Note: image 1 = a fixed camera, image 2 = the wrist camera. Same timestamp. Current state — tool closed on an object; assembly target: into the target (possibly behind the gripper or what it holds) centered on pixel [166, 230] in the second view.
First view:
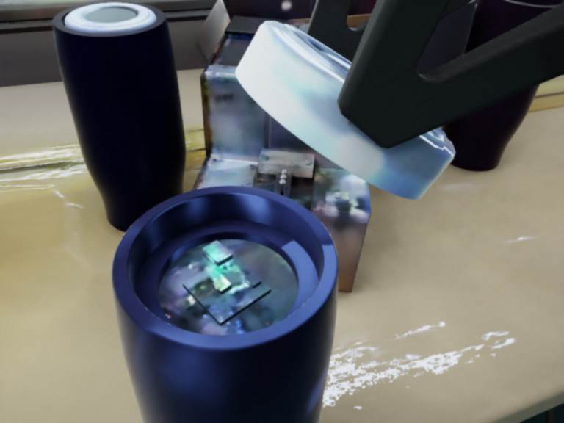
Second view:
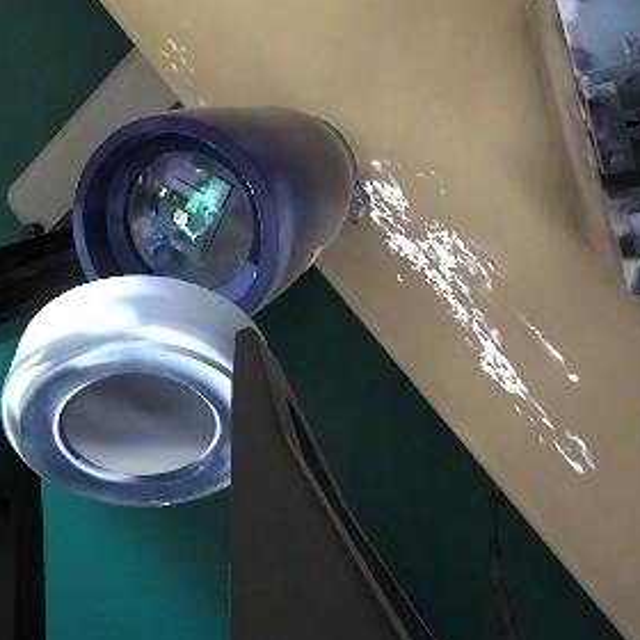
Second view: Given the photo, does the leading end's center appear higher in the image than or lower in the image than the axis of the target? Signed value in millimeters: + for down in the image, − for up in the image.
24.9
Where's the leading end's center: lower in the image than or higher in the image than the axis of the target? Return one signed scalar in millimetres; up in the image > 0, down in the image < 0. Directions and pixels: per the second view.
-24.9
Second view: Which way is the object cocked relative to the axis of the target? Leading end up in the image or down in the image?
Up
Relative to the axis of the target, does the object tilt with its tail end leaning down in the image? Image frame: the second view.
Yes
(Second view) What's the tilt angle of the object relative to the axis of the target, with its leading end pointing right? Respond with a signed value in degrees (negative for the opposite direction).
-21
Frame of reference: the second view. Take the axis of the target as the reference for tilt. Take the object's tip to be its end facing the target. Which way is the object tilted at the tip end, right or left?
Left
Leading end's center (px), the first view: (331, 129)
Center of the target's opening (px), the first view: (227, 252)
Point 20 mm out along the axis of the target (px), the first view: (225, 204)
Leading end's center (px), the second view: (145, 375)
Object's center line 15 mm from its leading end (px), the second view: (139, 430)
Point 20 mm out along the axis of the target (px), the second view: (134, 244)
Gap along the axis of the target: 43.3 mm
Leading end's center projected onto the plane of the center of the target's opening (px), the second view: (214, 314)
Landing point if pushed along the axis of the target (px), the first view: (316, 242)
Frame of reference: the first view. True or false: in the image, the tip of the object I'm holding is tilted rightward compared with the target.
False
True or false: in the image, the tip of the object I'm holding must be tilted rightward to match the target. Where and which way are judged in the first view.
True
